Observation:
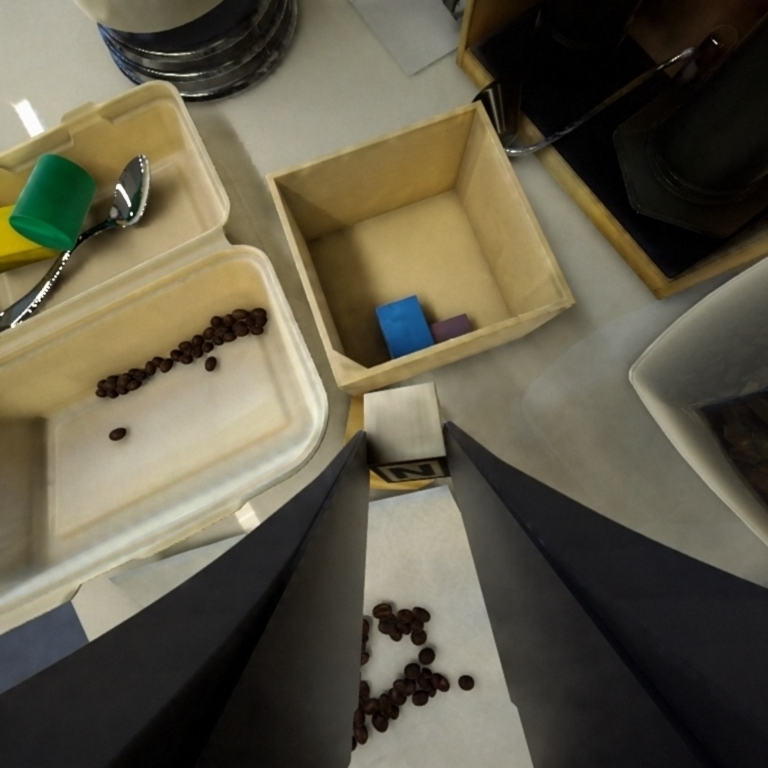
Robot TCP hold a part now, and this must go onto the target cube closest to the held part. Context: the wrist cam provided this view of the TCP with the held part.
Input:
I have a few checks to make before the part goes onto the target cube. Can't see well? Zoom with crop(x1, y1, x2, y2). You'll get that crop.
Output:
crop(360, 370, 500, 510)
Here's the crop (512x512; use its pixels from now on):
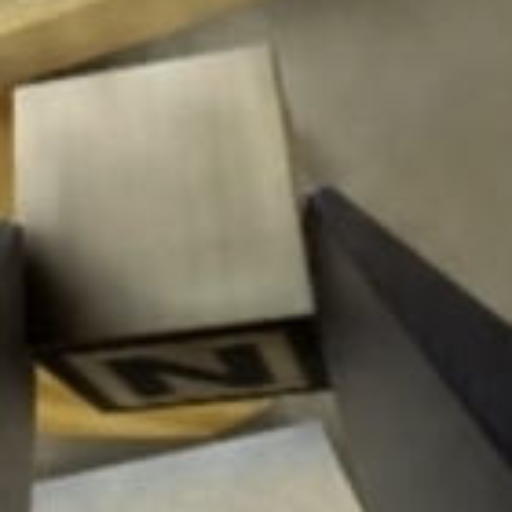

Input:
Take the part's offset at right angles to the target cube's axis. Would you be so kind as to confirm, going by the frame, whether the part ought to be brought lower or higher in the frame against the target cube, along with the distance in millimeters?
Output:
Lower, 7.7 mm

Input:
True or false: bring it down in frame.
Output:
True

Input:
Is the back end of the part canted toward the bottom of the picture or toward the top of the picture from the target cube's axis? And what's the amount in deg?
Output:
24° up

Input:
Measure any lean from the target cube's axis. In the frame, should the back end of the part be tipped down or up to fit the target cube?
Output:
down

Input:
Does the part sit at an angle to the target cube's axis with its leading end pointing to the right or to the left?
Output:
Right

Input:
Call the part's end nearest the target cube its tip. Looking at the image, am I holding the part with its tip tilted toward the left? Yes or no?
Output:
No

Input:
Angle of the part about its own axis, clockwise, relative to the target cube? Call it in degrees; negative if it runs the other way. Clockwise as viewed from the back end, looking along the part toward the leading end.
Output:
-1

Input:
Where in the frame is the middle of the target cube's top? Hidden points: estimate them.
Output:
(202, 310)

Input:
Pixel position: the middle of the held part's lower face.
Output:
(205, 283)

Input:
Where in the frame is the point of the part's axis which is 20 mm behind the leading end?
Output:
(173, 226)

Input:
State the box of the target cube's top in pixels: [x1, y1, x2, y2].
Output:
[100, 208, 306, 414]

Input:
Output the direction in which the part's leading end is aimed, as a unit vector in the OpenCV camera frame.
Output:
[0.27, 0.50, 0.82]

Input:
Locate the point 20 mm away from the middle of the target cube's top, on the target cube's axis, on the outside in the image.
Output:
(213, 330)

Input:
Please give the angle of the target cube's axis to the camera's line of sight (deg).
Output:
9

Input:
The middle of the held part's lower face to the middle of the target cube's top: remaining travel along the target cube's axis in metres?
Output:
Can't tell exactly from nearly end-on: roughly 0.0250 to 0.0430 m. A look from the side would settle it.

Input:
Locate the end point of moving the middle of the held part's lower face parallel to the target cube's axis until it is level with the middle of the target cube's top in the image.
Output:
(188, 260)

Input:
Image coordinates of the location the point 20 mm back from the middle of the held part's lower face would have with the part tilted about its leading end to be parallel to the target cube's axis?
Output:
(221, 304)

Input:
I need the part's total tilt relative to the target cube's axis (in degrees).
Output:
28
